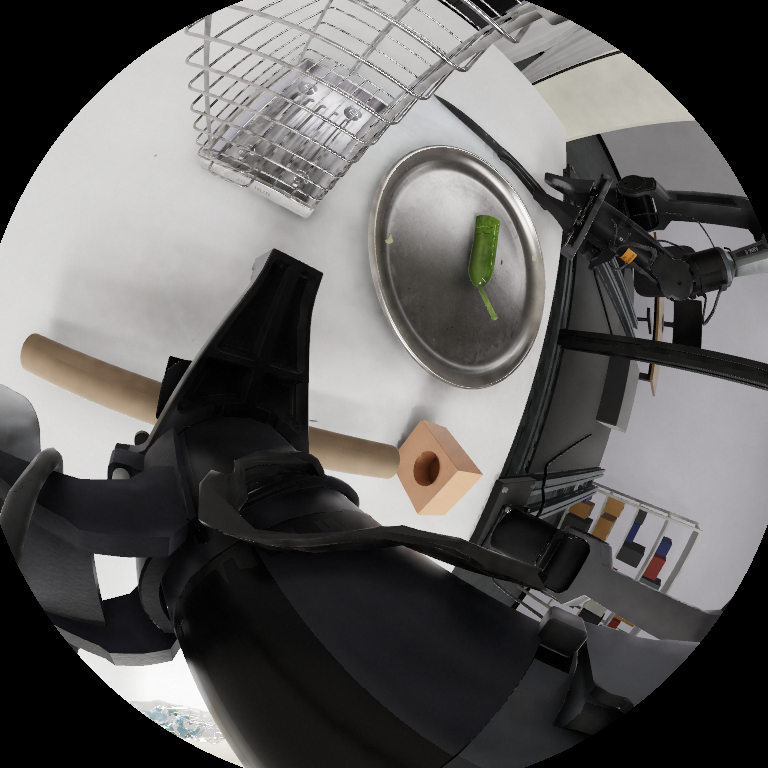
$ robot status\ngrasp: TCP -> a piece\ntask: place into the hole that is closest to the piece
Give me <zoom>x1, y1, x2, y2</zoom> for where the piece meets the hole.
<zoom>290, 400, 470, 580</zoom>
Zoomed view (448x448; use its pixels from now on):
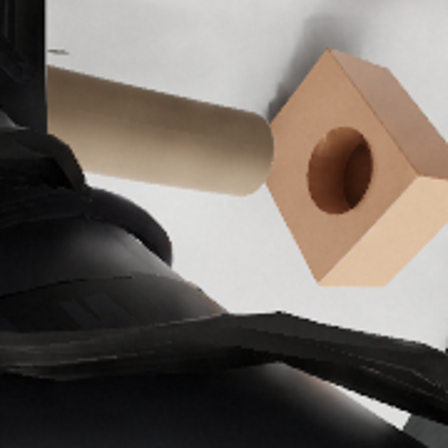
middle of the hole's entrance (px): (338, 170)
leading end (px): (253, 155)
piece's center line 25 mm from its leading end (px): (179, 142)
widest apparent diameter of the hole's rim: 90 px
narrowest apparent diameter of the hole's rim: 64 px
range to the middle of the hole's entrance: 23.2 cm
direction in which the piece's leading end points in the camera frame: [0.84, 0.28, 0.47]
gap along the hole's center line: 33.3 mm
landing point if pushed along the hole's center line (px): (330, 170)
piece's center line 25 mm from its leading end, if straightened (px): (184, 141)
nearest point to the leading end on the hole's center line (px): (260, 155)

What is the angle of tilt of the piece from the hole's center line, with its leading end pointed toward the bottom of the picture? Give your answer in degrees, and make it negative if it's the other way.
-2

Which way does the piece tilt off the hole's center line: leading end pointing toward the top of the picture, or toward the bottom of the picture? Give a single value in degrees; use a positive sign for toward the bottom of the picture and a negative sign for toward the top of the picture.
-2

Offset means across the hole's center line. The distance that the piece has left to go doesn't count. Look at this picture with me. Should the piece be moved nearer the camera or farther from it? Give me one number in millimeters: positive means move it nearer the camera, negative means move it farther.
+3.5 mm

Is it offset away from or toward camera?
Away

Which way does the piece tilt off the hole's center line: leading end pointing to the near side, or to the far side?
near side

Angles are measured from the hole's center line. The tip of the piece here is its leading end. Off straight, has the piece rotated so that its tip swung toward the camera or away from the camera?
Toward the camera

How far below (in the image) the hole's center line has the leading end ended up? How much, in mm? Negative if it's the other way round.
0.5
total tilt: 6 deg
